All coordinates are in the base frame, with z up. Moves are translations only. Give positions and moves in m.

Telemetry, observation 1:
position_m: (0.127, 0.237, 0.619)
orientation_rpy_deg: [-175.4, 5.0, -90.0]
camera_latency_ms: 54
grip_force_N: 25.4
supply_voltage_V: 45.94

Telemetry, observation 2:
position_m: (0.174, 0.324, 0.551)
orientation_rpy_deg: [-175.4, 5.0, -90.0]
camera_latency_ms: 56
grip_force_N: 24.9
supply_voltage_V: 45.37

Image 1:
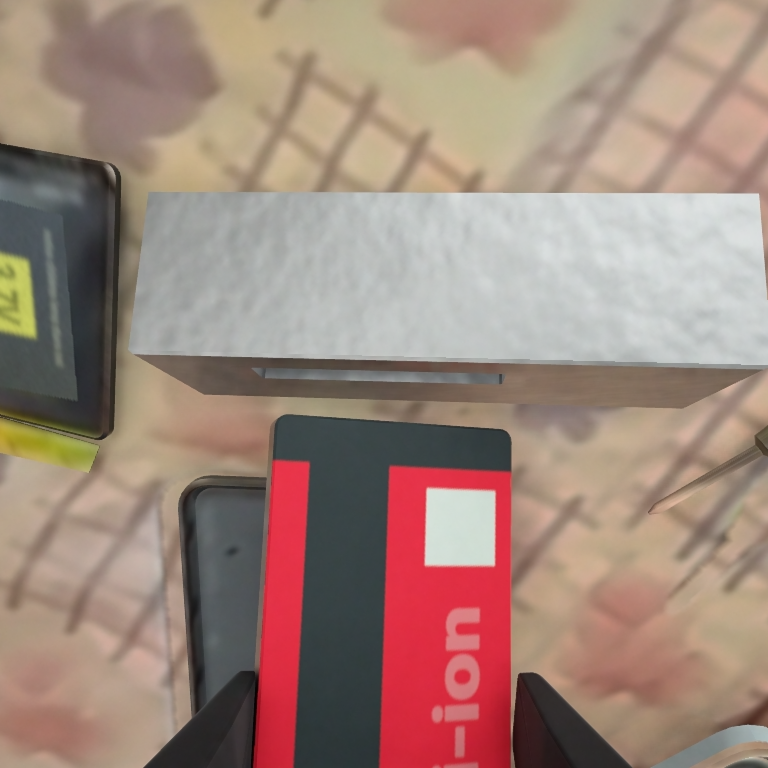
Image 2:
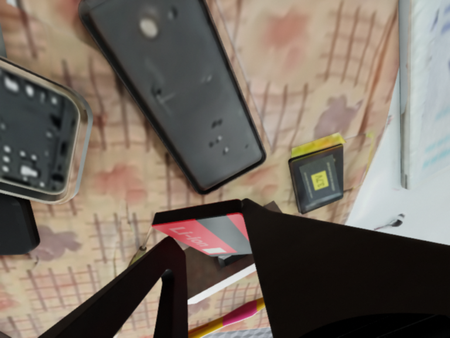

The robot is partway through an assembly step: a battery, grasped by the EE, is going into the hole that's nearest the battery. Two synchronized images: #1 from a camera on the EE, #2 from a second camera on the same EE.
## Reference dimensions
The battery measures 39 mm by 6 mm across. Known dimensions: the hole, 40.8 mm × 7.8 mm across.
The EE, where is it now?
(0.174, 0.324, 0.551)
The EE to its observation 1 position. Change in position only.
(-0.047, -0.087, 0.068)
